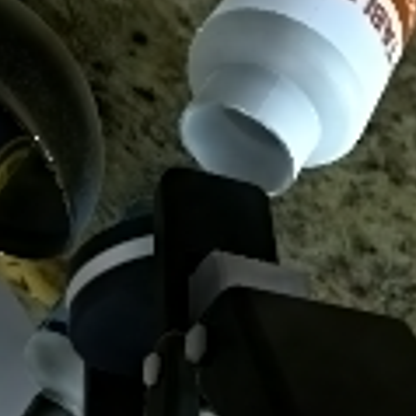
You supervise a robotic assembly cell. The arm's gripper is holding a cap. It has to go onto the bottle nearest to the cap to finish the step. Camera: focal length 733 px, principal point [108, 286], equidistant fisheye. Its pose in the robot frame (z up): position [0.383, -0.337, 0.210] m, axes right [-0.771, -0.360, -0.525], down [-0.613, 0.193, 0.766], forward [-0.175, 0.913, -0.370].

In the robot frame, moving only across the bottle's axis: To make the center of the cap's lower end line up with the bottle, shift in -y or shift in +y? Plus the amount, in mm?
+y, 7 mm
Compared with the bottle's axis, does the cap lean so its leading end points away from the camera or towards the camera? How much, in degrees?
Away, 19.2 degrees
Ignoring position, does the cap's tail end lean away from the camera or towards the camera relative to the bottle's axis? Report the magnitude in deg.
Towards, 19.2 degrees
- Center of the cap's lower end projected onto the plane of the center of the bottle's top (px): [246, 137]
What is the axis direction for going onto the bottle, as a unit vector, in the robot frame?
[0.00, 0.00, -1.00]
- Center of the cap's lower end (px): [159, 272]
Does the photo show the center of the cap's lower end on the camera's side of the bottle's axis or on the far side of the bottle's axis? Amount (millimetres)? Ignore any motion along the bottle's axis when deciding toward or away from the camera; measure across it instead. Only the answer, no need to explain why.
Camera's side, 7 mm
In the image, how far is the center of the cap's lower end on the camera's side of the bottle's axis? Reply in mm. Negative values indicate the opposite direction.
7
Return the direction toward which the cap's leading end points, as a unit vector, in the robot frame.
[0.48, 0.40, -0.78]
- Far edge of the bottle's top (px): [216, 180]
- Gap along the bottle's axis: 42 mm
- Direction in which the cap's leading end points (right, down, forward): [-0.10, -0.82, 0.57]
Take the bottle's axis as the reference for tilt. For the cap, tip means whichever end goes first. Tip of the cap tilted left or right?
Left
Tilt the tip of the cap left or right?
Right
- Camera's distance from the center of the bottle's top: 18.0 cm
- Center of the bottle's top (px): [235, 151]
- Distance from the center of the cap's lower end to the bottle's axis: 7 mm
